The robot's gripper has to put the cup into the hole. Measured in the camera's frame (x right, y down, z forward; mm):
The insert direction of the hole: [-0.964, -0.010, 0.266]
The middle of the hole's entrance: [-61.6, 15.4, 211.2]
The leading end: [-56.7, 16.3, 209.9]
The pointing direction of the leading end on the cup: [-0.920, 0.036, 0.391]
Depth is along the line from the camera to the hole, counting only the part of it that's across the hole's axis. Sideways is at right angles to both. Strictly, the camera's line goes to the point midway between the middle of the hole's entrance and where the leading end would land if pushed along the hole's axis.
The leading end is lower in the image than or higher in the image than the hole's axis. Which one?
Lower

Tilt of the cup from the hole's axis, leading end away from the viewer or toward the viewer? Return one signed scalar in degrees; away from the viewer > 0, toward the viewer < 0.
8

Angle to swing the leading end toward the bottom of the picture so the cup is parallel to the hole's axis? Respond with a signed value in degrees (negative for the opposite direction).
-2
